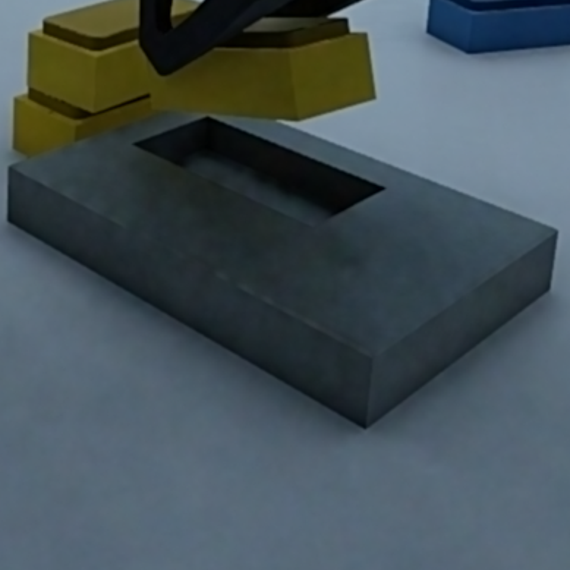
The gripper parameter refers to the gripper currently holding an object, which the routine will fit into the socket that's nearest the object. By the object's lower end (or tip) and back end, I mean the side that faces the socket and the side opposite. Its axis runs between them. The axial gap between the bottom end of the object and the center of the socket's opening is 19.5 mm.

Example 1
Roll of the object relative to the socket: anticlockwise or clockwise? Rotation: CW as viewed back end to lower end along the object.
clockwise

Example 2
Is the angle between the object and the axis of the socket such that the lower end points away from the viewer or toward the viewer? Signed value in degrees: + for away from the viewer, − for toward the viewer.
-12

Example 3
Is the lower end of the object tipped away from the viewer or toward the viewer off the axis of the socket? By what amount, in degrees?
toward, 12°
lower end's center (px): (258, 104)
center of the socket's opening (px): (254, 165)
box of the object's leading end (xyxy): [151, 90, 377, 122]
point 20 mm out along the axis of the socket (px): (259, 102)
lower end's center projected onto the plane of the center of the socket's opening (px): (254, 165)
